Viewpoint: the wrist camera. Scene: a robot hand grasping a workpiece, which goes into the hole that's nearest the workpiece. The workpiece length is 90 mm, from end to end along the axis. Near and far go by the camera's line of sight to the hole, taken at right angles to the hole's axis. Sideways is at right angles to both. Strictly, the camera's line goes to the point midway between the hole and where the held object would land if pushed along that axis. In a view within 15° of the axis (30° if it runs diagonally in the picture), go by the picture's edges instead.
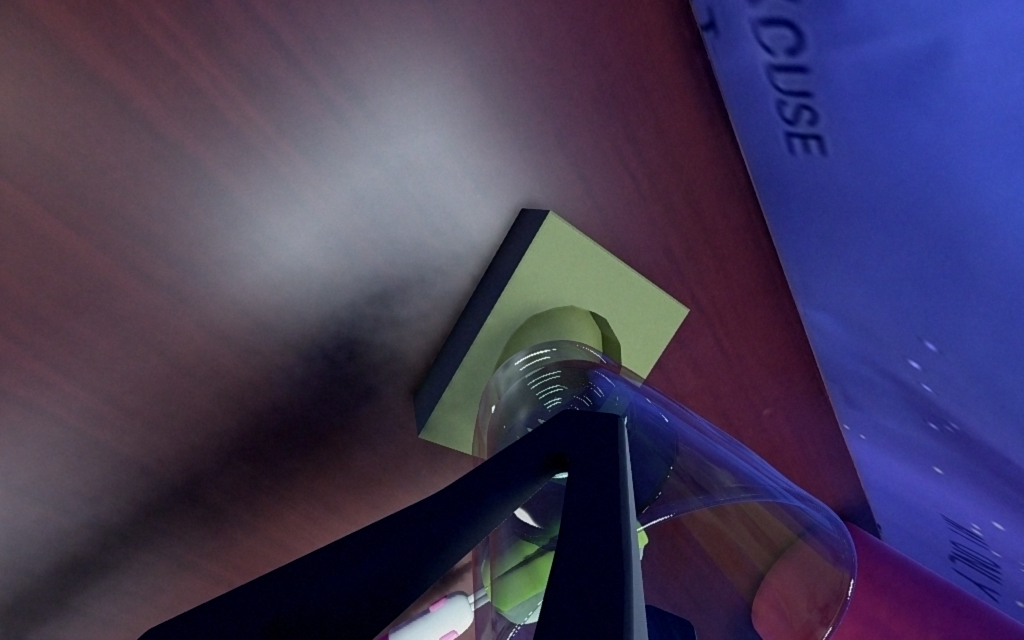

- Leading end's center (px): (550, 405)
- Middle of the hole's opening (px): (560, 371)
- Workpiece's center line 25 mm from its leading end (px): (571, 444)
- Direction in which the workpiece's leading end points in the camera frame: [-0.20, -0.34, 0.92]
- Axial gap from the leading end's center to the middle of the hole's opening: 26.6 mm
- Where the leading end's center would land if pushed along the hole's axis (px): (529, 378)

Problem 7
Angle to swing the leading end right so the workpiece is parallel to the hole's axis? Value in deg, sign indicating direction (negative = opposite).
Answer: -6

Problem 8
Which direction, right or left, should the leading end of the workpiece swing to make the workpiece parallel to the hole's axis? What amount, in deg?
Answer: 6 degrees left

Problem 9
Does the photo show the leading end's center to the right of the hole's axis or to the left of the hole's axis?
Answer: Left

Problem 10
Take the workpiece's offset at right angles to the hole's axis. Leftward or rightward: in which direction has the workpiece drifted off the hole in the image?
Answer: Leftward
